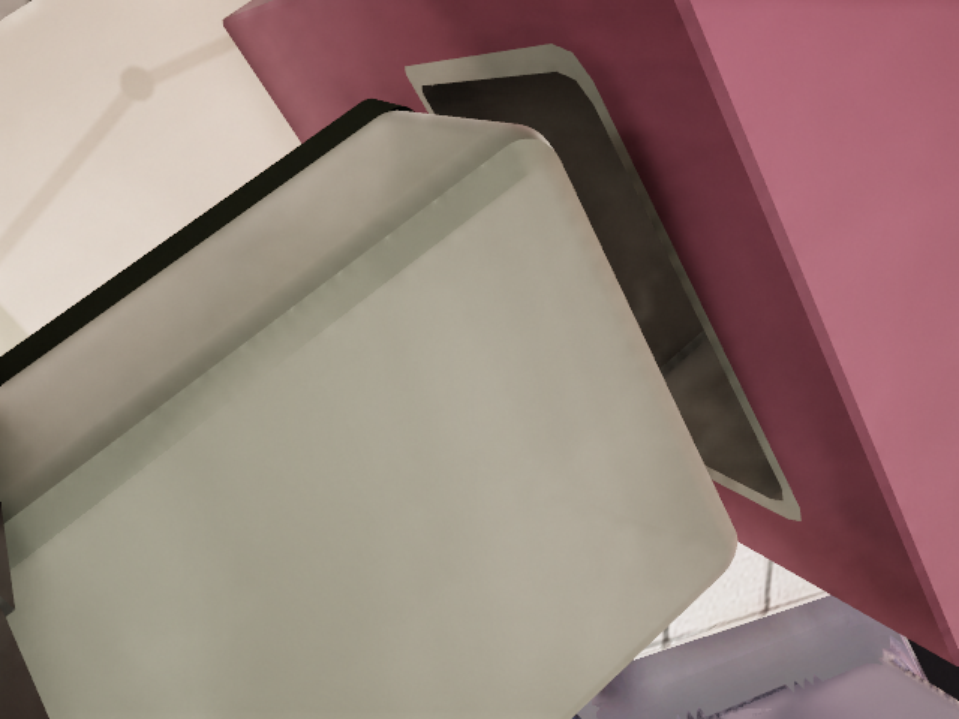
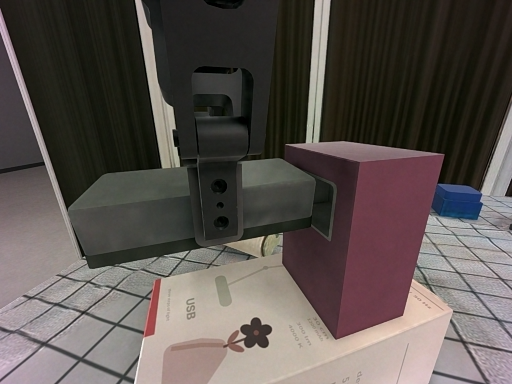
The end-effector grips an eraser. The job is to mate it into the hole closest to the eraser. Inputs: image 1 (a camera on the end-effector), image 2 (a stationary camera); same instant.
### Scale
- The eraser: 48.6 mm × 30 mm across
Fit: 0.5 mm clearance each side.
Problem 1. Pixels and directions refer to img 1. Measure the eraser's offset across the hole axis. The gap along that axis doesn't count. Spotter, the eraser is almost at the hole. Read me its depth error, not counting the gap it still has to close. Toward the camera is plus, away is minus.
+7.1 mm

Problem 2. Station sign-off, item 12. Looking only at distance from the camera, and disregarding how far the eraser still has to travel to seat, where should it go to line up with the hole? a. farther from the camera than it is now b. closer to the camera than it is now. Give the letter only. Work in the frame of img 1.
a

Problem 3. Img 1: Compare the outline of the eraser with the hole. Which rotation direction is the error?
Clockwise

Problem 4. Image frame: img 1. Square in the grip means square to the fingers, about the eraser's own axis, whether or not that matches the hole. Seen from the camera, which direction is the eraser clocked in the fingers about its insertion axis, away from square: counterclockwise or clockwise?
clockwise

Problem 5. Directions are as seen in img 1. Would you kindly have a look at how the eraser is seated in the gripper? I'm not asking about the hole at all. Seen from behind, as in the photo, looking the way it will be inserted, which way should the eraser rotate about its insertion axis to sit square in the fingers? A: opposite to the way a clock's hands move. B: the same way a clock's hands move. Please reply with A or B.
A

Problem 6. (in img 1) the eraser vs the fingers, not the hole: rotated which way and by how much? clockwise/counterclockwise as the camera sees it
clockwise, 2°
